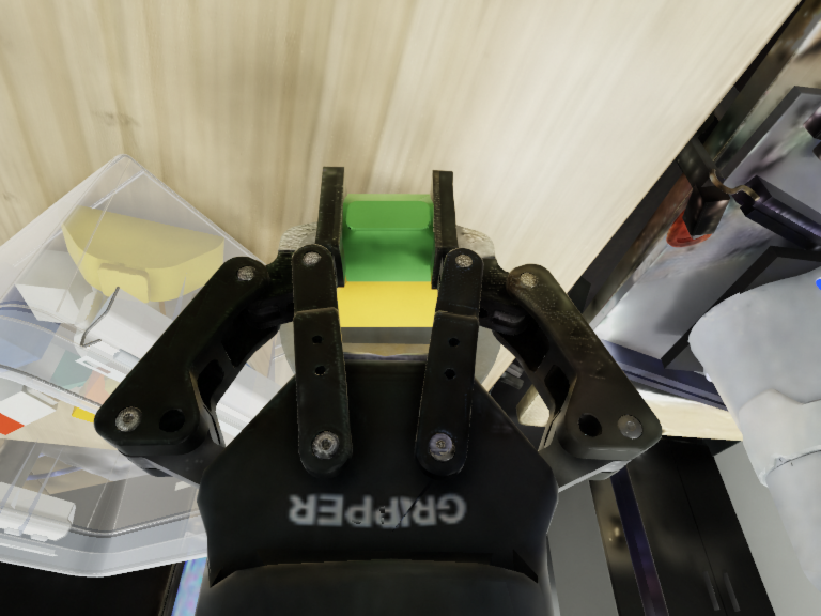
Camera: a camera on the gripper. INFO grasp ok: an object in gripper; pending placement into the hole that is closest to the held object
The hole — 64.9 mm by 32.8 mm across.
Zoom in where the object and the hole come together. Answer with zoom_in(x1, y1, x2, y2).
zoom_in(250, 160, 520, 430)
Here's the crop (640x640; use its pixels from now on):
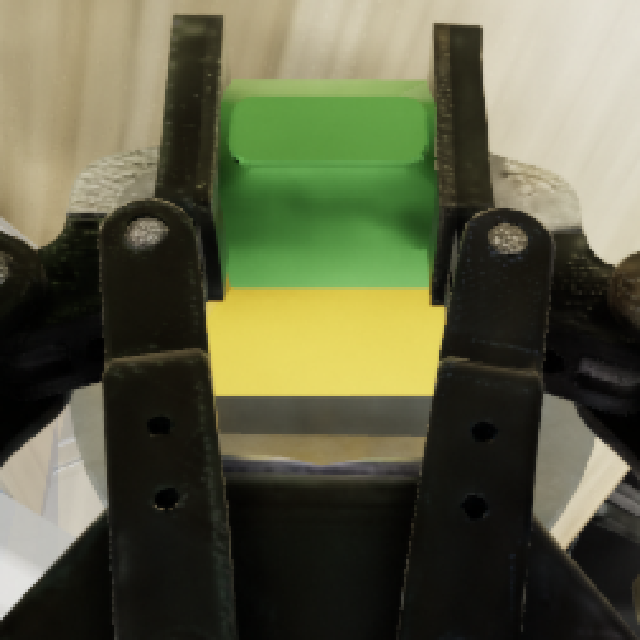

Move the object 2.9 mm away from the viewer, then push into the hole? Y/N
No. That move goes the wrong way. Move the object 2.9 mm toward the viewer. Then slide it straight in.
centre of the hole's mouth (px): (337, 360)
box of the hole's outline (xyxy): [176, 286, 494, 437]
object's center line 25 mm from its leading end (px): (333, 264)
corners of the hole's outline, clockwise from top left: (187, 286), (489, 292), (494, 437), (176, 433)
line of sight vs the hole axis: 21 deg
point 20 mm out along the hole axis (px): (337, 323)
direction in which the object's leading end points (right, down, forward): [-0.02, 0.37, 0.93]
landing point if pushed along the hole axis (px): (336, 347)
